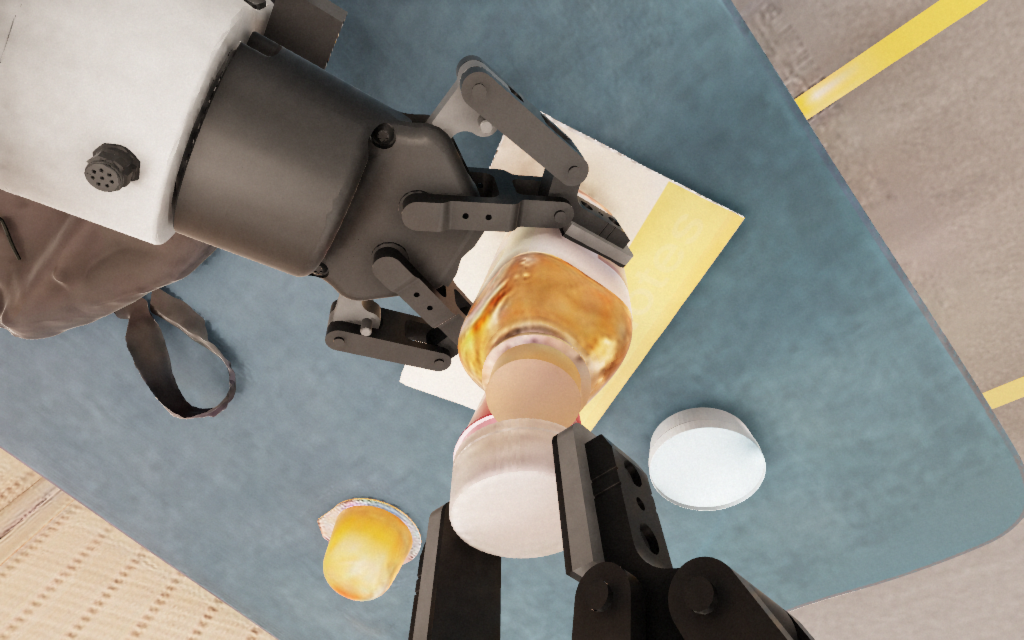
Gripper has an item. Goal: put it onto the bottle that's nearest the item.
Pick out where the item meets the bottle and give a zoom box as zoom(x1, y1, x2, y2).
zoom(380, 310, 650, 580)
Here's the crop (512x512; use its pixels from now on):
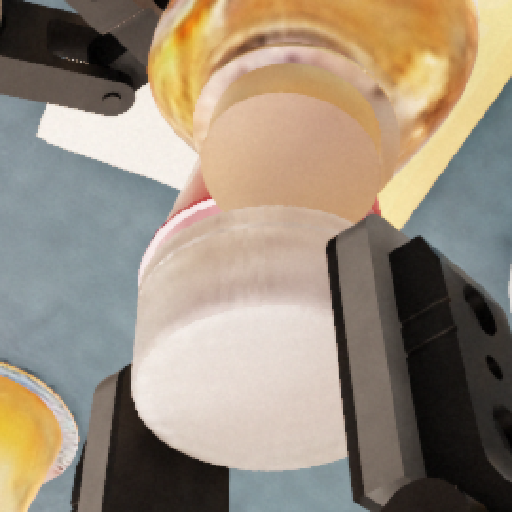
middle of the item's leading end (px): [270, 295]
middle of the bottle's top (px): [290, 171]
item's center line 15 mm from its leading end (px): [273, 384]
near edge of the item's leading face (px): [288, 204]
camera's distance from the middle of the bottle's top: 17.6 cm
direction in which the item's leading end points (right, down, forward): [-0.02, -0.59, 0.81]
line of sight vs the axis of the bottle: 37.2°
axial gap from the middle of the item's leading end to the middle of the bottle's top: 30.5 mm
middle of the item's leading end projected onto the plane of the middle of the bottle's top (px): [291, 171]
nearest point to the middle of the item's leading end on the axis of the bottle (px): [269, 294]
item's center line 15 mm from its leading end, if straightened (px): [256, 374]
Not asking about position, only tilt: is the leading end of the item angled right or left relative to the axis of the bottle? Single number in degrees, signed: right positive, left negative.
-9.8
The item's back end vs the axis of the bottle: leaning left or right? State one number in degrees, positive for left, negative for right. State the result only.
-9.8
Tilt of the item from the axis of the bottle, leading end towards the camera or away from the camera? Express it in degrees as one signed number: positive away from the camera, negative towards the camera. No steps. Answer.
-6.7
